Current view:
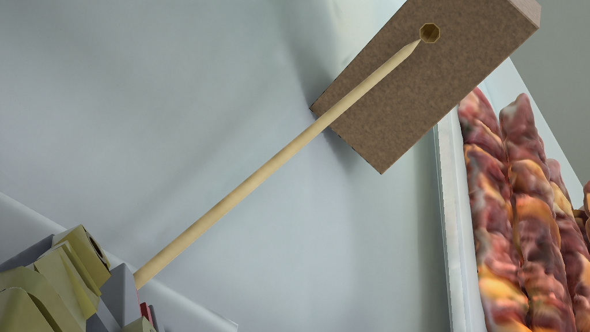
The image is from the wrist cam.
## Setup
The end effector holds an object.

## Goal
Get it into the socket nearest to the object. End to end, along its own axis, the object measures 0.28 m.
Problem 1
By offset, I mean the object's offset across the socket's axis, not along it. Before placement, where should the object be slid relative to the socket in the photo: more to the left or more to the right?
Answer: It should be slid more to the right.
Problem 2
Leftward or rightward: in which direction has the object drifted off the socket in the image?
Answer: Leftward
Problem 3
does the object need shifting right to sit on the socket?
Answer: yes
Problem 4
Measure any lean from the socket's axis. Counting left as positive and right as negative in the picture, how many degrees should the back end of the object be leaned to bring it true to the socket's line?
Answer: -17°
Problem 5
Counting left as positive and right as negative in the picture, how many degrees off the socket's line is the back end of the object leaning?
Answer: 17°
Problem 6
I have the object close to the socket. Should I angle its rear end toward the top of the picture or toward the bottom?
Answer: Top
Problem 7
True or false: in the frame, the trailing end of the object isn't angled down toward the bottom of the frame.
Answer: False
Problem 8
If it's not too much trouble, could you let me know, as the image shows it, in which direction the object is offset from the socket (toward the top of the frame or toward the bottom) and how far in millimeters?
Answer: Toward the top of the frame, 0.8 mm
